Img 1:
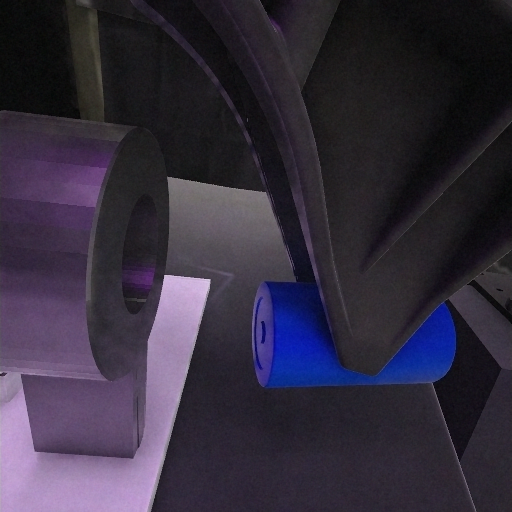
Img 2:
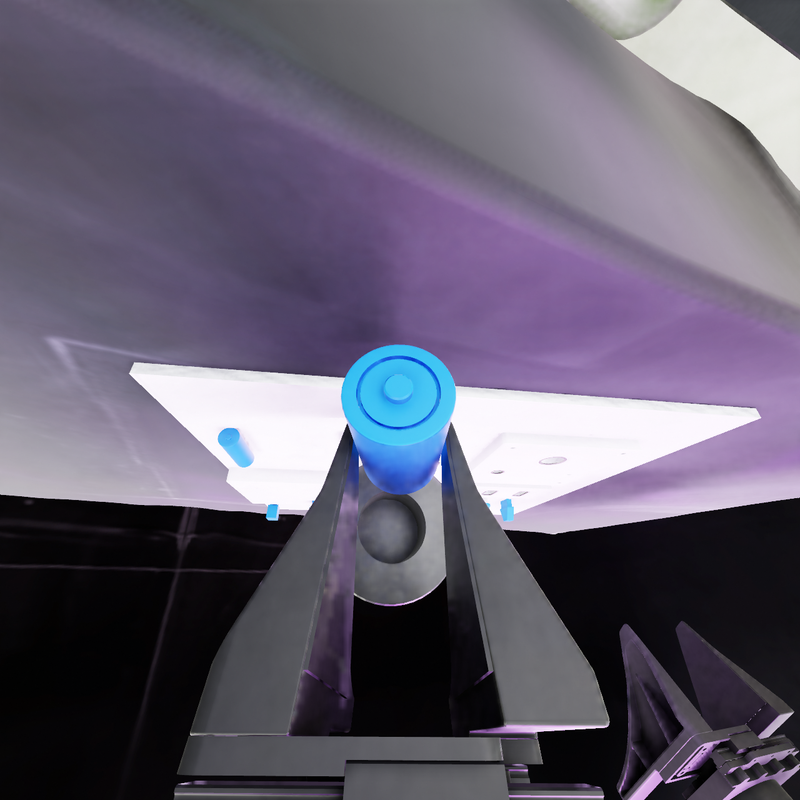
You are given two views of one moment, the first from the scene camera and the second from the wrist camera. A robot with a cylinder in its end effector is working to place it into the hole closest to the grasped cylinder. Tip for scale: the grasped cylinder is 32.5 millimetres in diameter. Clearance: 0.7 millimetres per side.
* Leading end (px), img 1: (259, 332)
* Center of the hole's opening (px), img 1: (142, 254)
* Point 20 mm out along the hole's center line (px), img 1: (212, 261)
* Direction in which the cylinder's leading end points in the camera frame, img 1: [-0.98, -0.05, -0.19]
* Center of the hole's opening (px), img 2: (392, 525)
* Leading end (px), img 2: (400, 456)
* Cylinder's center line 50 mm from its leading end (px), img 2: (398, 403)
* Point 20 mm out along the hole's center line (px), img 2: (397, 518)
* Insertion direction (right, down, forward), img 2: [-0.14, 0.46, 0.87]
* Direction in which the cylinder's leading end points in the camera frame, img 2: [0.01, 0.47, 0.88]
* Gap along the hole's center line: 36.5 mm
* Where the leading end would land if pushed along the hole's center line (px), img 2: (390, 478)
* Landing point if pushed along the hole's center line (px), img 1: (143, 322)
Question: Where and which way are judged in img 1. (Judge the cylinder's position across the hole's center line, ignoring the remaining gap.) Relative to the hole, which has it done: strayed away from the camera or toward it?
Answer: away
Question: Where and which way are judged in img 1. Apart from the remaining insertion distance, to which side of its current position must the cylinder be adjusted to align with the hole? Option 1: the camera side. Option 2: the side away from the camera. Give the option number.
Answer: 1
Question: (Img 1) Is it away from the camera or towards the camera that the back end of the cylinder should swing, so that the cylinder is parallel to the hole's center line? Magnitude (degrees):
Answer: Towards, 8°
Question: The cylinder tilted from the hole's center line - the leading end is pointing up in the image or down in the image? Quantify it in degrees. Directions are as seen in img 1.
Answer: Down, 4°
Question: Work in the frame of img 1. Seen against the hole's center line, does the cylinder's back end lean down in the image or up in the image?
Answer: Up
